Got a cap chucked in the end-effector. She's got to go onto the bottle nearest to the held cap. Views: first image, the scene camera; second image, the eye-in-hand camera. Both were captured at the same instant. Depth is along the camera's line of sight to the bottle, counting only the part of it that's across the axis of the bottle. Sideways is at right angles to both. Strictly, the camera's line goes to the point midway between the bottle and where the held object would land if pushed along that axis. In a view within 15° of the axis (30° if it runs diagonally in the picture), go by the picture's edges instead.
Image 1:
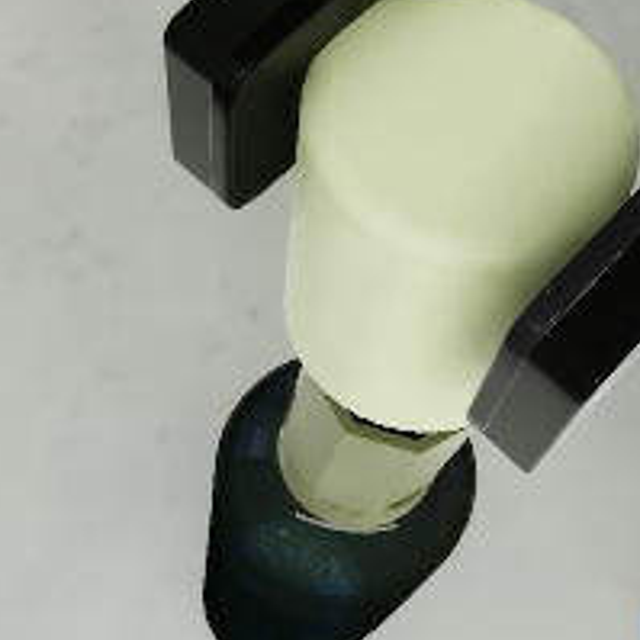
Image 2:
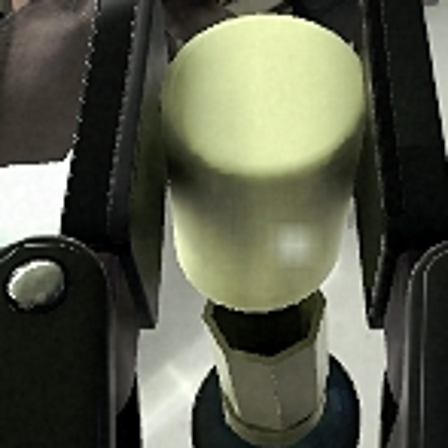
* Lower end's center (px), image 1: x=417, y=312
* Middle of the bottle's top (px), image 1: x=404, y=357
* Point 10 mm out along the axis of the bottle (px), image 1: x=422, y=325
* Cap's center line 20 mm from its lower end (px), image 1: x=456, y=209
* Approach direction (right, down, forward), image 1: [0.02, 0.26, 0.97]
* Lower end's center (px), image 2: x=259, y=239
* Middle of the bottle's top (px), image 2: x=264, y=308
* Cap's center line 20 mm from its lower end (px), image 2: x=259, y=163
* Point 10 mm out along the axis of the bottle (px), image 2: x=260, y=279
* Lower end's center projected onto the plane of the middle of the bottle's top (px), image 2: x=267, y=294
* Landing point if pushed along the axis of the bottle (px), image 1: x=385, y=371
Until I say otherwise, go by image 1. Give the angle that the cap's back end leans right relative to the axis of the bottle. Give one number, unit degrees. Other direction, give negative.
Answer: -3.5
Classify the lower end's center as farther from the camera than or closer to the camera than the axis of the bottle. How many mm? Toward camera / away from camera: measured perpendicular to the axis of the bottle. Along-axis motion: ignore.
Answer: 2.4 mm closer
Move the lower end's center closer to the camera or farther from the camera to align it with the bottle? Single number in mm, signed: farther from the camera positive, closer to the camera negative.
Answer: 2.4
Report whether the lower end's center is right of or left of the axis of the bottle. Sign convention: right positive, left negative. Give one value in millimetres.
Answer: -1.0
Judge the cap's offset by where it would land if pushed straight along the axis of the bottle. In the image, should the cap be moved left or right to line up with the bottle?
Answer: Right
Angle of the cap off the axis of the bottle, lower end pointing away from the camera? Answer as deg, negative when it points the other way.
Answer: -3.0
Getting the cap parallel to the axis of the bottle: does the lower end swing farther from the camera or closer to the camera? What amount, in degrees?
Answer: 3.0° farther
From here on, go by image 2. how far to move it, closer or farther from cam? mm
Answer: closer, 2.5 mm
